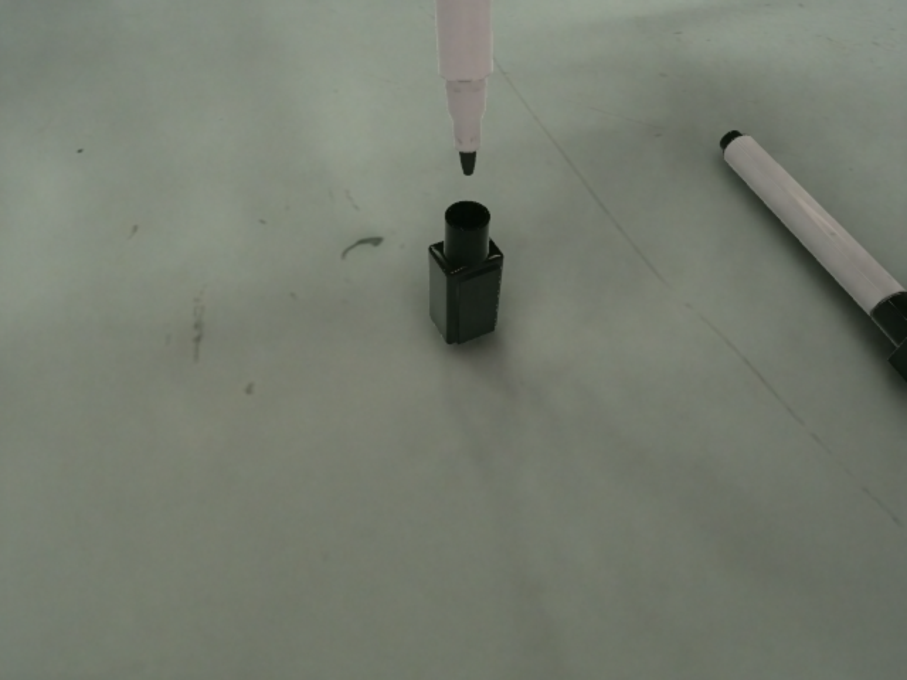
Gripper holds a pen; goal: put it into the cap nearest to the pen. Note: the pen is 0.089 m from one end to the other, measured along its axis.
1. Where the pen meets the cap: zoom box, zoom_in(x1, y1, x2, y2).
zoom_in(310, 0, 580, 270)
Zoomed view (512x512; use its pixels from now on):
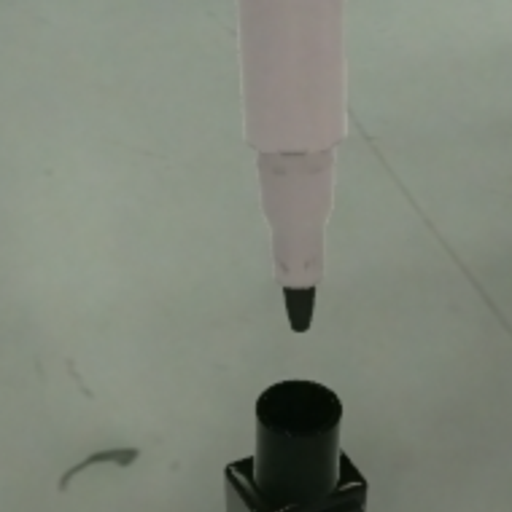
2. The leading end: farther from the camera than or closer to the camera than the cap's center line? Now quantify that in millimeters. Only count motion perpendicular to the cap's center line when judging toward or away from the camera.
0.0 mm
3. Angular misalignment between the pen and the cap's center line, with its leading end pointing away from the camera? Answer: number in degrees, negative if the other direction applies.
-13
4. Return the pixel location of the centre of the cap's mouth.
(298, 407)
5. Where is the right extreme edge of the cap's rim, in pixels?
(334, 408)
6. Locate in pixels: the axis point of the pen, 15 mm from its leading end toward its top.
(296, 174)
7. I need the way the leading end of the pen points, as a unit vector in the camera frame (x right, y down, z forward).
[0.04, 0.77, 0.63]
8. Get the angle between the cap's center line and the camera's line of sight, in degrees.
49
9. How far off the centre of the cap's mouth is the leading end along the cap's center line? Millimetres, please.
9.9 mm
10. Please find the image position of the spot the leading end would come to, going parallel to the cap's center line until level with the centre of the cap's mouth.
(297, 407)
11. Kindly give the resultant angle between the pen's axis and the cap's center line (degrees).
14
